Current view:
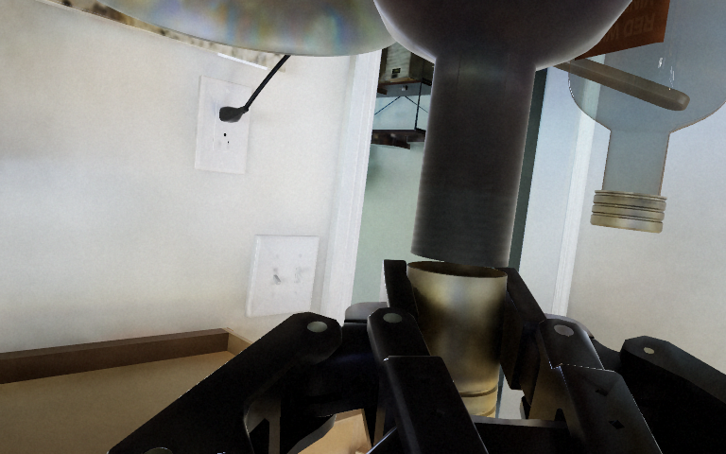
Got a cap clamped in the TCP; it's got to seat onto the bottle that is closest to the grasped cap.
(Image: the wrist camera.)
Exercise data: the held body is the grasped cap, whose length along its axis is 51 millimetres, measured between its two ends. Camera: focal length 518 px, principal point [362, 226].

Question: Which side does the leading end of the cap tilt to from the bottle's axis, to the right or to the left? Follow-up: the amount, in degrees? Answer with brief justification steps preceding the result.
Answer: Leading end at [456, 268]
20 mm back along its center line: [450, 333]
If it were straight, that would be at [447, 332]
The difference has a component of 2.7 px to the right
At about 3.33 px/mm, that's 2.7 / 3.33 = 0.8 mm
Its tail end leans asin(0.8 / 20) = 2° that way, so its leading end points to the left
So: Left, 2 degrees
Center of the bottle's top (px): [458, 258]
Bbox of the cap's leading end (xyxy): [407, 260, 507, 277]
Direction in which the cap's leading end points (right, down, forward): [0.08, -0.99, -0.06]
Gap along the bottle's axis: 3.3 mm
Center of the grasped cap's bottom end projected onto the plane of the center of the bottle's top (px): [457, 257]
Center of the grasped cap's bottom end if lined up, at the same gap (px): [457, 269]
